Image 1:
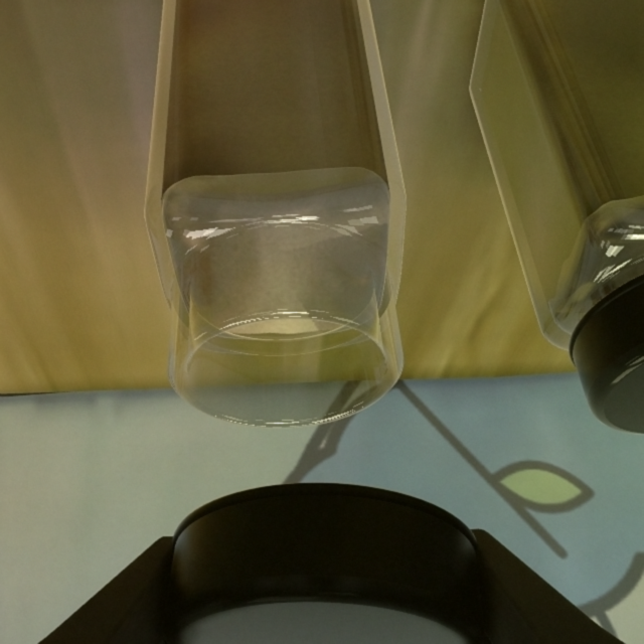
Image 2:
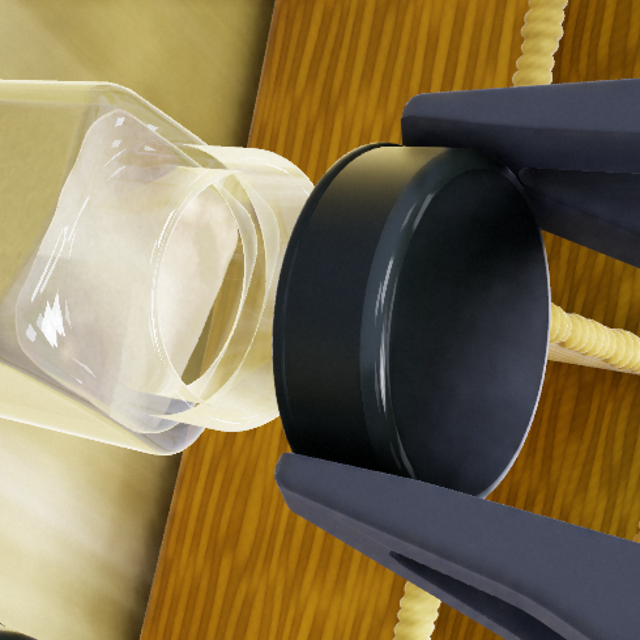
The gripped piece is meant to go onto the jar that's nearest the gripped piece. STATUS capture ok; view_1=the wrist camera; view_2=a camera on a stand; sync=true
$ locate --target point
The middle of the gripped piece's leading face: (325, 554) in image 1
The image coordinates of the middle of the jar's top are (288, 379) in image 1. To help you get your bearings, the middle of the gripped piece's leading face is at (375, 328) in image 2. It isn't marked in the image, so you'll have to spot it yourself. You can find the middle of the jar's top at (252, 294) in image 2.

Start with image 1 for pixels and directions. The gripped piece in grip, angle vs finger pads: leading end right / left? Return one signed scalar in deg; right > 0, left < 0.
3
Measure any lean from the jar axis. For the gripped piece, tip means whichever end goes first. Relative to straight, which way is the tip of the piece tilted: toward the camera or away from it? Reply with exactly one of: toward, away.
away
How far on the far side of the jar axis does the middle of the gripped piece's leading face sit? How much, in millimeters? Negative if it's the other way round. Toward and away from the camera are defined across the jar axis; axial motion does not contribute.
4.4
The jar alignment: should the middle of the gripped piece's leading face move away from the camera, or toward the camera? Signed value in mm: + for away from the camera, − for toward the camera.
-4.4
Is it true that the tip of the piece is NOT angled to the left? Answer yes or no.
yes
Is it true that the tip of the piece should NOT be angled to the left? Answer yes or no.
no
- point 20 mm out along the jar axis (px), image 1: (295, 499)
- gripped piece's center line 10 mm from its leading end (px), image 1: (323, 625)
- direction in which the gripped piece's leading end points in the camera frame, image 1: [0.03, -0.76, 0.65]
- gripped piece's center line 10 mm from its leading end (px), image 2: (448, 334)
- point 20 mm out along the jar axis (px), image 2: (364, 311)
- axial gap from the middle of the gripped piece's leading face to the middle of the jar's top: 26.8 mm
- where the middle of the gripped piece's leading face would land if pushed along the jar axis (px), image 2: (221, 303)
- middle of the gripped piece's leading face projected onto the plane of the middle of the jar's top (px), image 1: (311, 391)
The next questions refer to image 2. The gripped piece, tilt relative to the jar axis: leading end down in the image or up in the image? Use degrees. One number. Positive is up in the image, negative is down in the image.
-3
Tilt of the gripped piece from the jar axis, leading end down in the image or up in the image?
down
